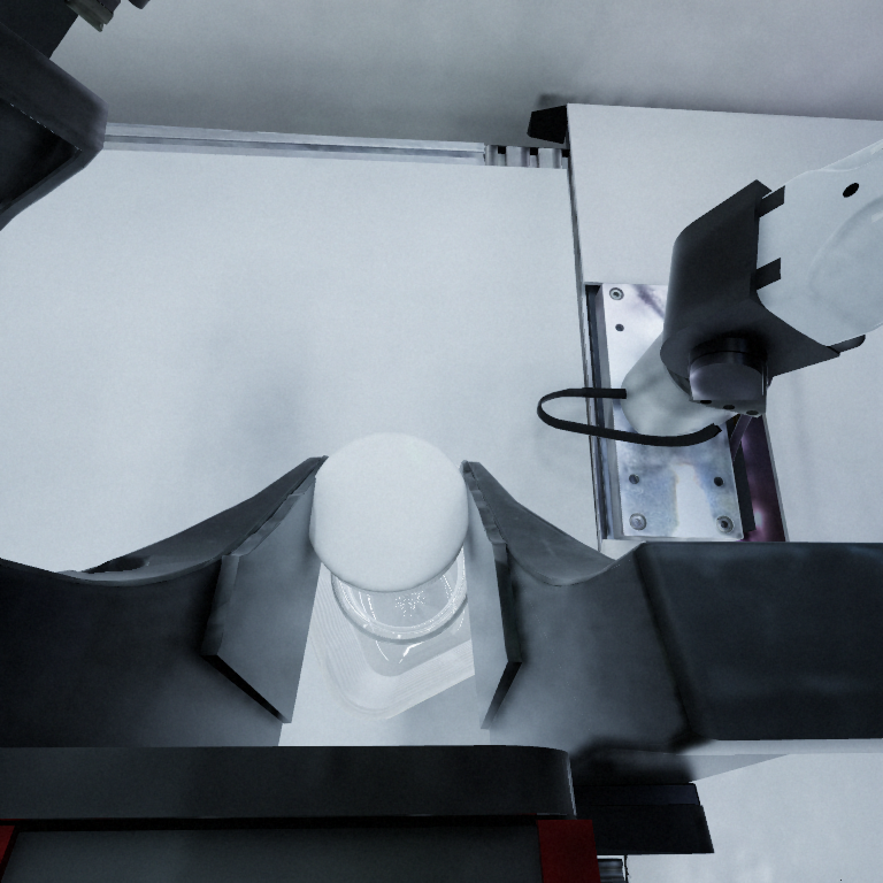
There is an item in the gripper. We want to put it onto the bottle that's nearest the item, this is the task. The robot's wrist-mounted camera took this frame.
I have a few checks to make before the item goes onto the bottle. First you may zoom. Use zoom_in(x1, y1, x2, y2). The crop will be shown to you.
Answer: zoom_in(240, 310, 570, 640)
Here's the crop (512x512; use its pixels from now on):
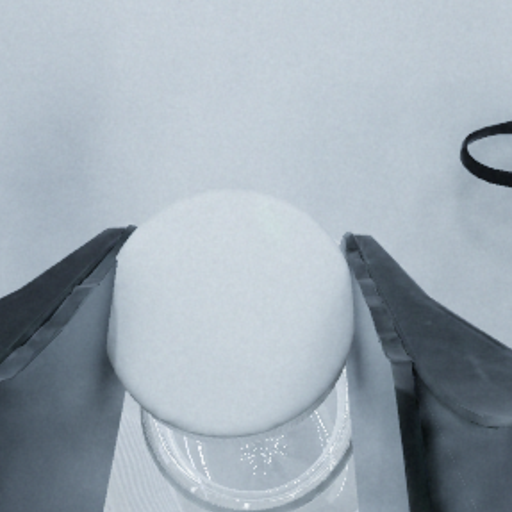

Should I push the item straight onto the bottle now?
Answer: Not yet. Shift the item 3.0 mm to the right and 10.7 mm toward the bottom of the picture. Then push it straight on.

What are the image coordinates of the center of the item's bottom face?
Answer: (233, 321)

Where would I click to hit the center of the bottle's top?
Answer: (251, 392)

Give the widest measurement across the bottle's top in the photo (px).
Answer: 213 px

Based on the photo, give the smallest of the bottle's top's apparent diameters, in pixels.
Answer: 206 px

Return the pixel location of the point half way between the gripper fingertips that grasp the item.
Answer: (237, 223)

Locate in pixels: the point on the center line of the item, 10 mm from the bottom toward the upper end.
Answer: (230, 308)

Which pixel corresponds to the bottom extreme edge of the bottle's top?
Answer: (248, 503)

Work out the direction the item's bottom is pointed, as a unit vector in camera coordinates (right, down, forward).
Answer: [-0.04, 0.34, 0.94]

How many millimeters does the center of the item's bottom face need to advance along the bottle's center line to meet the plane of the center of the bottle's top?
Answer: Unclear from nearly end-on: about 4 to 19 mm. A side view would settle it.

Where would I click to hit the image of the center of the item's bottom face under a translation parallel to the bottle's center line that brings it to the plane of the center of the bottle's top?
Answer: (235, 329)

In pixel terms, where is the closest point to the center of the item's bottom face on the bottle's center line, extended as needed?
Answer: (250, 388)
